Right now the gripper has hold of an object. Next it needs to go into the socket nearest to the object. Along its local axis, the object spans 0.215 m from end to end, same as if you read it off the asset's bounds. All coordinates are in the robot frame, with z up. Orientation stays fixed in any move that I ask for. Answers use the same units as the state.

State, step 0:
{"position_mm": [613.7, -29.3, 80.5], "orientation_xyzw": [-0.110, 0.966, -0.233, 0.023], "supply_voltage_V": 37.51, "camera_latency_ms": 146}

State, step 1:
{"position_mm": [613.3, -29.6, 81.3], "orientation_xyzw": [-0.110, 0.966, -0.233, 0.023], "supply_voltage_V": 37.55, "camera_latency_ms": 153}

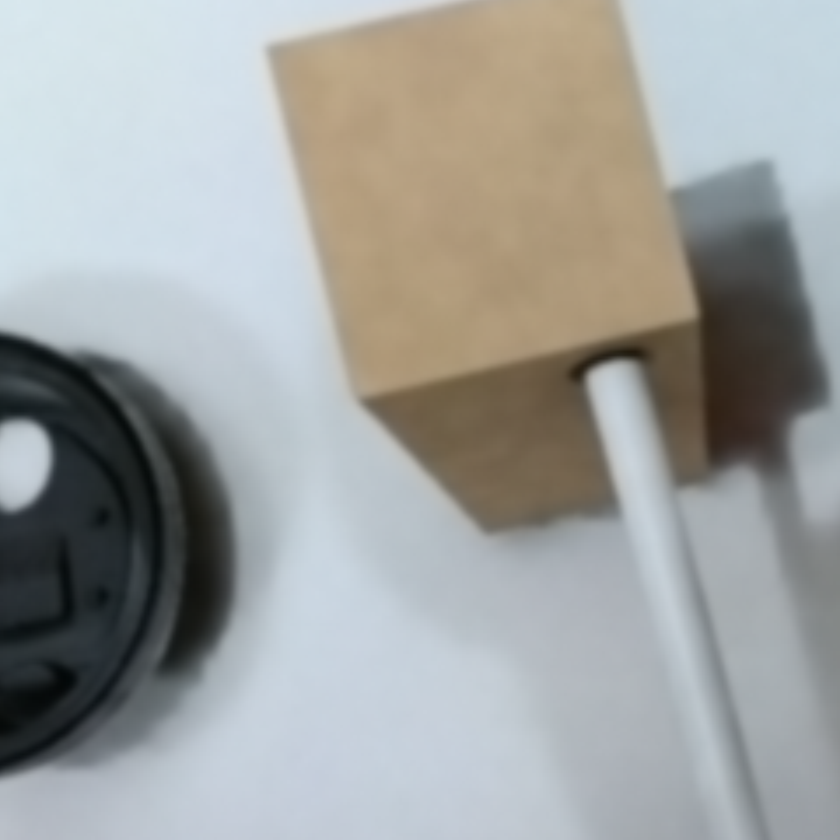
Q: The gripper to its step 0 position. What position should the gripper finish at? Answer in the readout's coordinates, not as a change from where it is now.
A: [613.7, -29.3, 80.5]
